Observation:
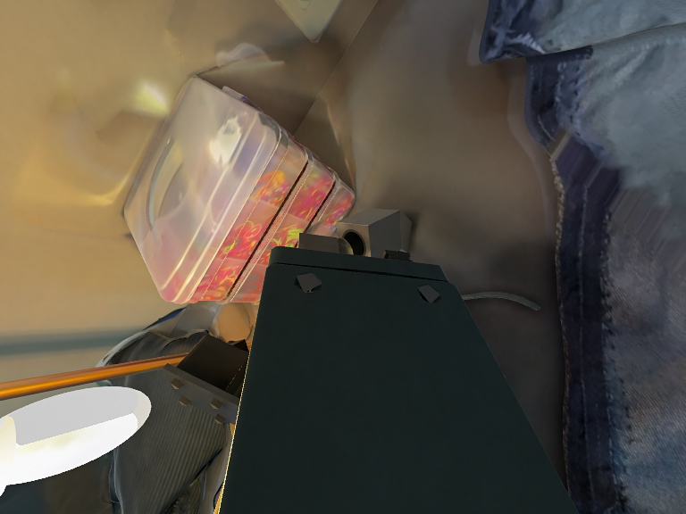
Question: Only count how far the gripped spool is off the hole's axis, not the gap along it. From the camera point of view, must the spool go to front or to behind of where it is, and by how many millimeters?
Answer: To behind, 5.3 mm
